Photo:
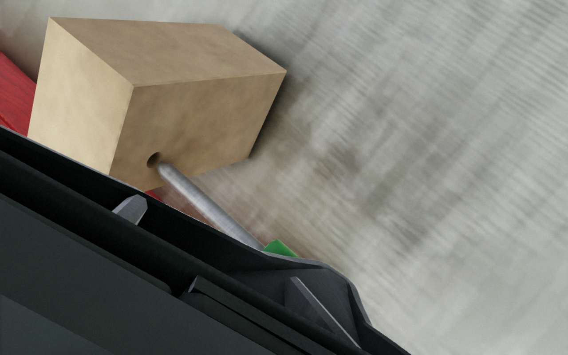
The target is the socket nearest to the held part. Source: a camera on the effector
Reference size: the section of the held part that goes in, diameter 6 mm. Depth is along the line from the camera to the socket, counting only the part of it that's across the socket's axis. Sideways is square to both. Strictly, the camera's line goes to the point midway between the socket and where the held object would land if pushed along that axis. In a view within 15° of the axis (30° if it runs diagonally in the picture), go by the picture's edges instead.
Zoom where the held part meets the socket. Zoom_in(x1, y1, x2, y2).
zoom_in(120, 130, 220, 230)
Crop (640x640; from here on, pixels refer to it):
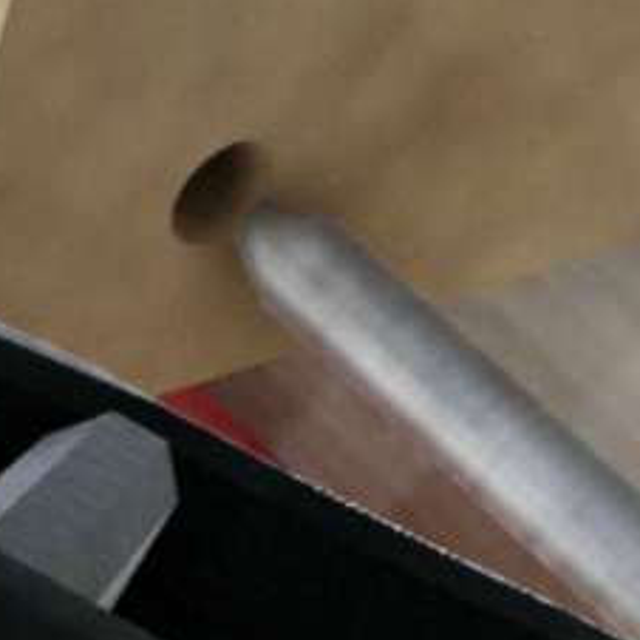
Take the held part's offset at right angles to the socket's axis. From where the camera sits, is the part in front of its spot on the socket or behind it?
behind
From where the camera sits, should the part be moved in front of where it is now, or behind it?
in front
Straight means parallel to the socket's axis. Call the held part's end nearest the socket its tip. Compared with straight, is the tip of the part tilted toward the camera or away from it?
The tip is tilted 3° toward the camera.
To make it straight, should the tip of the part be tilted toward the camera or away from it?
The tip should be tilted 3° away from the camera.
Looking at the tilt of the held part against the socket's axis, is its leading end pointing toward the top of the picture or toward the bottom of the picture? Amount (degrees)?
Up, 1 deg
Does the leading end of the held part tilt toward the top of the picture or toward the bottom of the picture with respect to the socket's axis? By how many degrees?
Up, 1 deg
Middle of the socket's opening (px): (222, 193)
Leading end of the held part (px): (252, 218)
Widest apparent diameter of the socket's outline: 129 px
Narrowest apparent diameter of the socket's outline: 69 px
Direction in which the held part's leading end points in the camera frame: [-0.74, -0.61, 0.28]
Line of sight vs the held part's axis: 62 deg
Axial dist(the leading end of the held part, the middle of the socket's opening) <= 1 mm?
Yes
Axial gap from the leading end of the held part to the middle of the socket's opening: 0 mm
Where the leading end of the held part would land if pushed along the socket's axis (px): (247, 214)
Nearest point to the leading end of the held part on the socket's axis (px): (227, 197)
